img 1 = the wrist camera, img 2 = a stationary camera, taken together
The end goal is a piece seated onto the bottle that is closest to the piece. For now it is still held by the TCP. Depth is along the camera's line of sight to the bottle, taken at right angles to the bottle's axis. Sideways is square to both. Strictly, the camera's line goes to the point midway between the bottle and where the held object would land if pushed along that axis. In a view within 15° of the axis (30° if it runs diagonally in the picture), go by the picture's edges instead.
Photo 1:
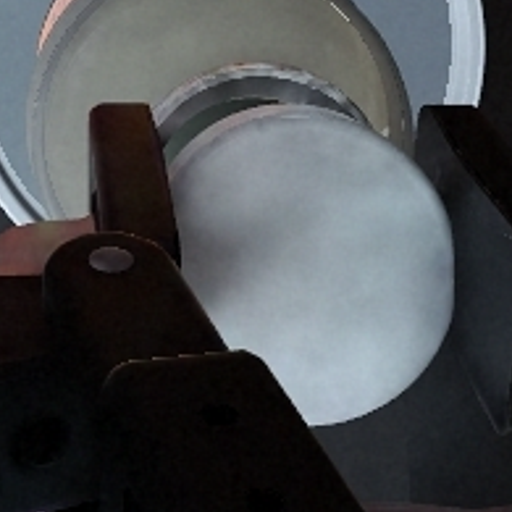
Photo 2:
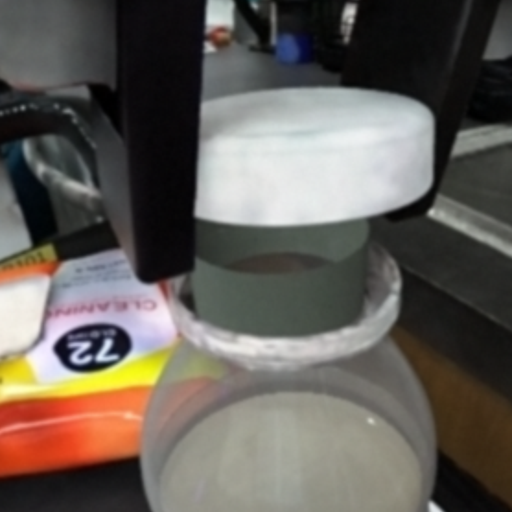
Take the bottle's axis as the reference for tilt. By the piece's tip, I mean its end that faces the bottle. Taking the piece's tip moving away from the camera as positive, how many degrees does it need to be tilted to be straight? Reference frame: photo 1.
-4°

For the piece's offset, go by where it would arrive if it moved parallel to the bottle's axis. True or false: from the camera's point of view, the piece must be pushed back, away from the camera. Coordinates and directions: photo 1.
False
